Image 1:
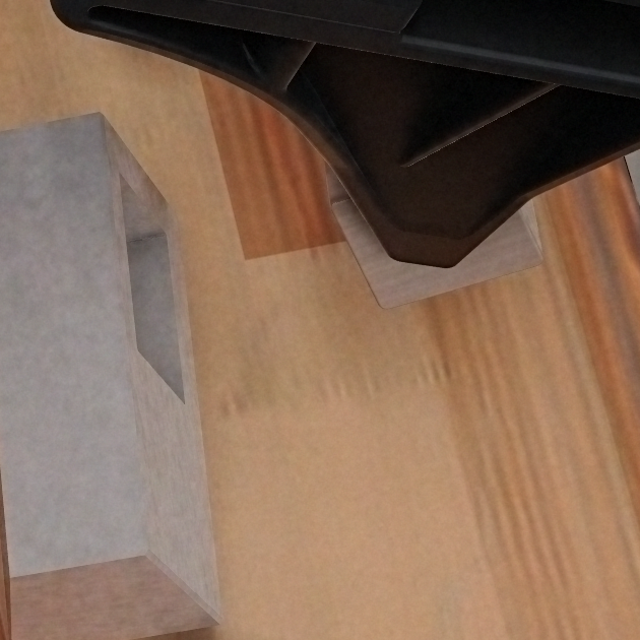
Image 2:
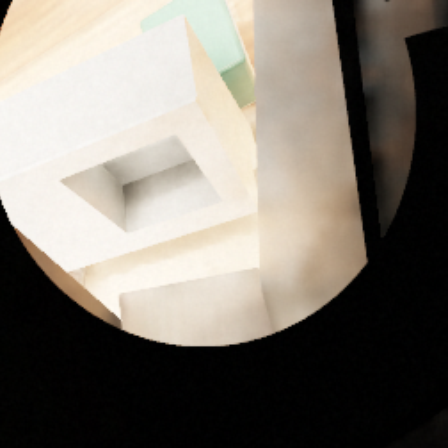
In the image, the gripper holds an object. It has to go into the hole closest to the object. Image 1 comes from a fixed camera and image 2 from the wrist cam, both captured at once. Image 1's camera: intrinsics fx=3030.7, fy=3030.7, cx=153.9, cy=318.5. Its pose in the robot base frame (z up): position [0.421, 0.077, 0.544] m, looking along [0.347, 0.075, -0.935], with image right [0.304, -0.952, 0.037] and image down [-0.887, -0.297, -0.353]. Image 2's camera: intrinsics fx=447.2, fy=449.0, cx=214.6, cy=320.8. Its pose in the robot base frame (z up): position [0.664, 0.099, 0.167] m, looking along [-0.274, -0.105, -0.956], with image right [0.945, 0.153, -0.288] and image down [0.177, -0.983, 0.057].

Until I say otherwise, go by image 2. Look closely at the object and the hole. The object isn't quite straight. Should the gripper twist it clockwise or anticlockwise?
anticlockwise

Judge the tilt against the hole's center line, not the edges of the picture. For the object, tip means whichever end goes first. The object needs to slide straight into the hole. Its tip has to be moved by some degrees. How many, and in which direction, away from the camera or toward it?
5 degrees, toward the camera.

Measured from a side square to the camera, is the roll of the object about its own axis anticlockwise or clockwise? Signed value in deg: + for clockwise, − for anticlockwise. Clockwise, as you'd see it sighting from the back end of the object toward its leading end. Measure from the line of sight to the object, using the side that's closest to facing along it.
1

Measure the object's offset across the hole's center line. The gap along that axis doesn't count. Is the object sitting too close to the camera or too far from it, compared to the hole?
Too close

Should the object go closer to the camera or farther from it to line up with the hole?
Farther
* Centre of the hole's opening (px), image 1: x=152, y=290
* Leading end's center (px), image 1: x=345, y=195
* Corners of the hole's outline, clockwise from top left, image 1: x=118, y=170, x=166, y=234, x=185, y=405, x=137, y=350
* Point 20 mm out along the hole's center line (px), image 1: x=264, y=269
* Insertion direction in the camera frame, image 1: [-0.96, 0.18, 0.21]
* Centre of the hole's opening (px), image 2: x=147, y=191
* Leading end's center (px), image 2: x=192, y=306
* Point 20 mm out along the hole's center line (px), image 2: x=155, y=259
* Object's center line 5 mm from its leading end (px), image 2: x=196, y=325
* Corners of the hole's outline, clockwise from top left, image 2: x=58, y=180, x=176, y=133, x=223, y=201, x=127, y=233
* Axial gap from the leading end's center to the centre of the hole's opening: 36 mm
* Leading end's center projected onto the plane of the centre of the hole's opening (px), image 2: x=175, y=175
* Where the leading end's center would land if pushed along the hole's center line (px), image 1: x=143, y=234

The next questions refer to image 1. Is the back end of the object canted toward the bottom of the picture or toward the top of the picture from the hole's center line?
Up

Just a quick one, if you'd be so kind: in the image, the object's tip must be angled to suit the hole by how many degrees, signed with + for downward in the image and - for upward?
-6°
